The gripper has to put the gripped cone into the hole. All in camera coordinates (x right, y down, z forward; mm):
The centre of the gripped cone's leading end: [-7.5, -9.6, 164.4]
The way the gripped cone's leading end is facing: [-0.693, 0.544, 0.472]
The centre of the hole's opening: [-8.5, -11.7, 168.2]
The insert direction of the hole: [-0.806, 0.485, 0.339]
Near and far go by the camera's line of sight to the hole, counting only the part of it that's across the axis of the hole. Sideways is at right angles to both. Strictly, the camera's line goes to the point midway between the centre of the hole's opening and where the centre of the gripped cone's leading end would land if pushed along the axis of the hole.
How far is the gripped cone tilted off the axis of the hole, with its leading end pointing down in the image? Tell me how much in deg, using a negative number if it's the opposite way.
7.0
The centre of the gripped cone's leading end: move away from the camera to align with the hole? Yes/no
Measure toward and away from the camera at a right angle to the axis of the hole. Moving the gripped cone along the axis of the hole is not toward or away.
Yes
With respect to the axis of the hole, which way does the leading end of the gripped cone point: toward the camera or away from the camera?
Away
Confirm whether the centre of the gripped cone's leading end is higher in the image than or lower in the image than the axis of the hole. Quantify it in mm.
2.0 mm lower
